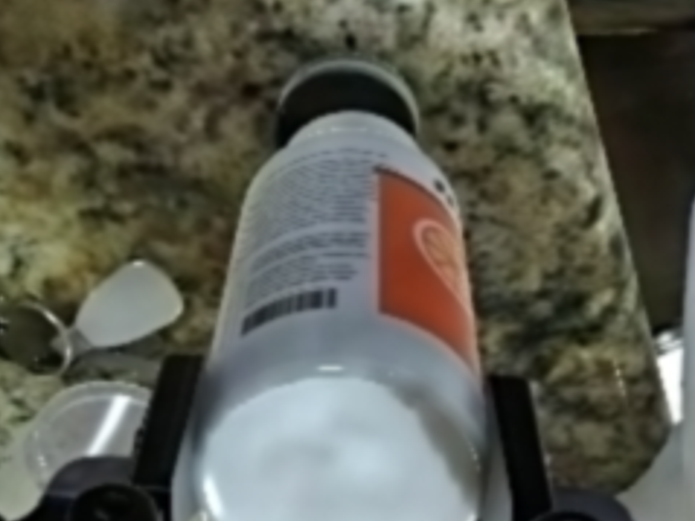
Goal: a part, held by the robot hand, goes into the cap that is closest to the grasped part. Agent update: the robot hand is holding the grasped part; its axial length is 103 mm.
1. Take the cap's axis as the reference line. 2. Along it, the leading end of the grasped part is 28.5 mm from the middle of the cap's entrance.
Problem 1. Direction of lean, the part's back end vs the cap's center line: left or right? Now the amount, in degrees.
Right, 3 degrees
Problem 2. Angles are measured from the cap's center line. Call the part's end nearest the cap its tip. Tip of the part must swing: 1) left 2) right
2
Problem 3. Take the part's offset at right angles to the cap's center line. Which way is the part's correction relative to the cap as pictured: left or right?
Left
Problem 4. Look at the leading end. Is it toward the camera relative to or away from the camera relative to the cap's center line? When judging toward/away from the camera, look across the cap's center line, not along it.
Toward
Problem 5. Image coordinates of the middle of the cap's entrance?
[344, 138]
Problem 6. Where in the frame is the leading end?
[352, 178]
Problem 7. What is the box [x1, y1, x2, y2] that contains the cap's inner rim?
[277, 75, 412, 196]
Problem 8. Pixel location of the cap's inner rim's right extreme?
[411, 149]
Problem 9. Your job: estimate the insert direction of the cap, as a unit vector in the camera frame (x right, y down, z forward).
[0.09, -0.52, 0.85]
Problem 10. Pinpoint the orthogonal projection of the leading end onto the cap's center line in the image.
[335, 190]
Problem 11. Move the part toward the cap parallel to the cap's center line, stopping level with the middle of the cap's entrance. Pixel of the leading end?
[360, 127]
